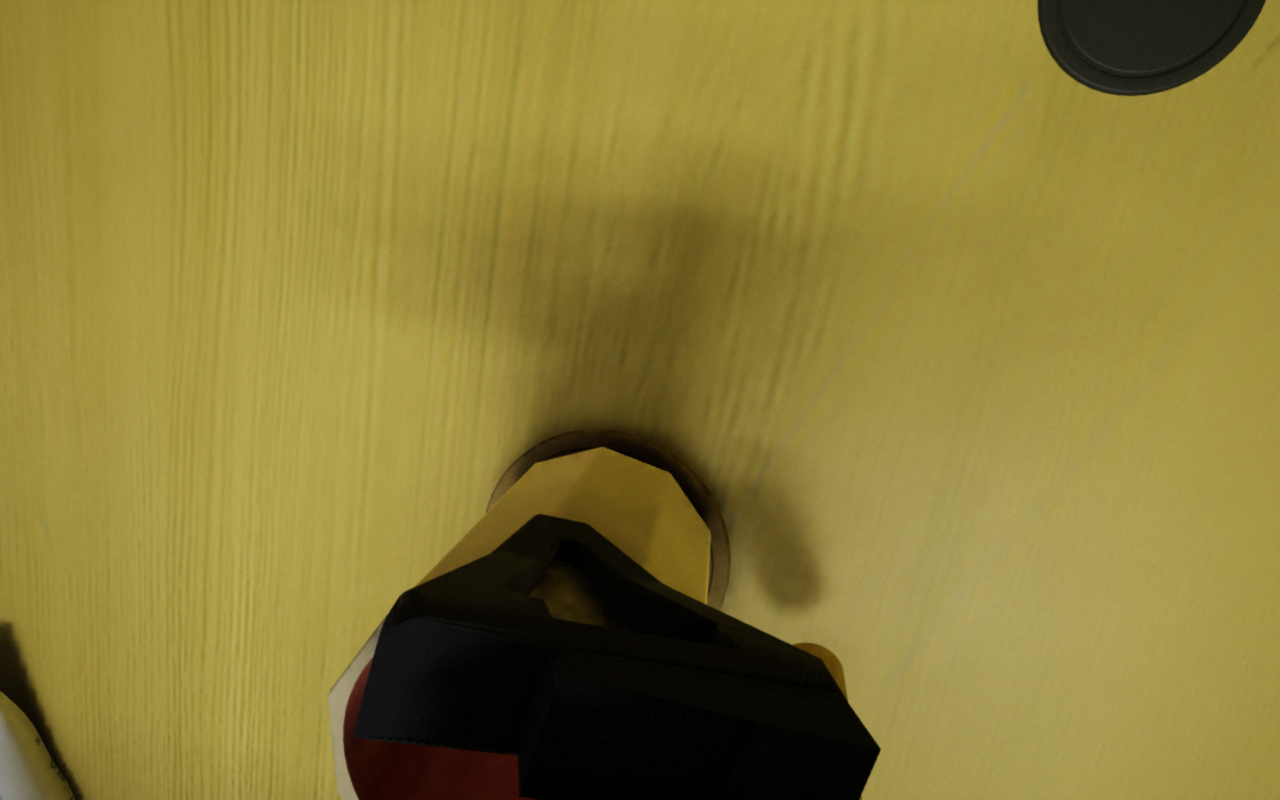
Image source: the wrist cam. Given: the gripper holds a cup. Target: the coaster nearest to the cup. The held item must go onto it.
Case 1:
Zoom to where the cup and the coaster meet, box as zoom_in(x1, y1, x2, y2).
zoom_in(330, 200, 930, 800)
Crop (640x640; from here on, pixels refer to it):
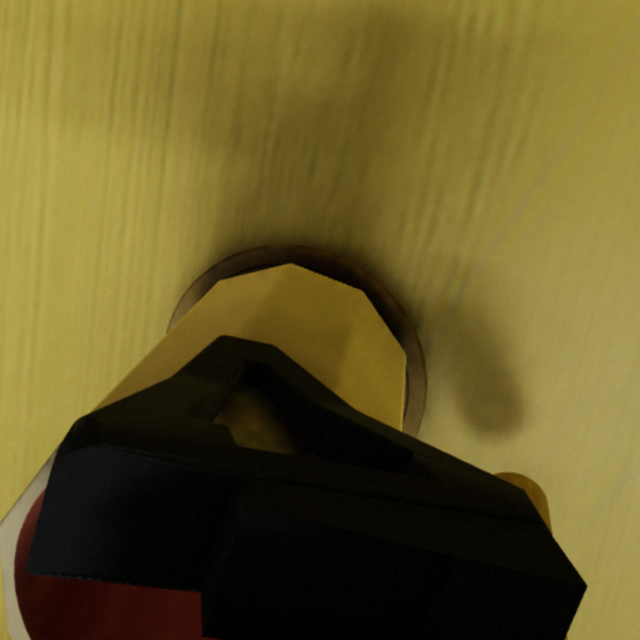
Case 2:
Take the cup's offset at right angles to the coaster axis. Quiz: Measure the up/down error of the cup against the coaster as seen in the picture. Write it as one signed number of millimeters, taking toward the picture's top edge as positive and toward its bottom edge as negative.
+5.8 mm
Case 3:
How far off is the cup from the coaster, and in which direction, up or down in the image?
5.8 mm up
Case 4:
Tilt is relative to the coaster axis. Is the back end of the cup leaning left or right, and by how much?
Right, 4°
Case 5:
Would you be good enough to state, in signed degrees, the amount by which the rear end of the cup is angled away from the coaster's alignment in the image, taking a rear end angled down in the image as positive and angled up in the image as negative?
+2°
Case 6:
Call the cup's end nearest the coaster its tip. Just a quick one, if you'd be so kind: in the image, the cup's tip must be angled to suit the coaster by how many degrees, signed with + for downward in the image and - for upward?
+2°
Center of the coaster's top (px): [288, 380]
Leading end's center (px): [290, 375]
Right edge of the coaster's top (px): [427, 393]
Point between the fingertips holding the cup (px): [197, 490]
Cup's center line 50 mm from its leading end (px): [253, 458]
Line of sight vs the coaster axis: 29°
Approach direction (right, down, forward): [0.21, -0.20, 0.96]
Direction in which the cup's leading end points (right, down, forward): [0.15, -0.23, 0.96]
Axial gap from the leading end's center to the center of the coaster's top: 8.7 mm
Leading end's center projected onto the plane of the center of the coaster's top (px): [296, 365]
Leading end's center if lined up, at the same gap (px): [282, 390]
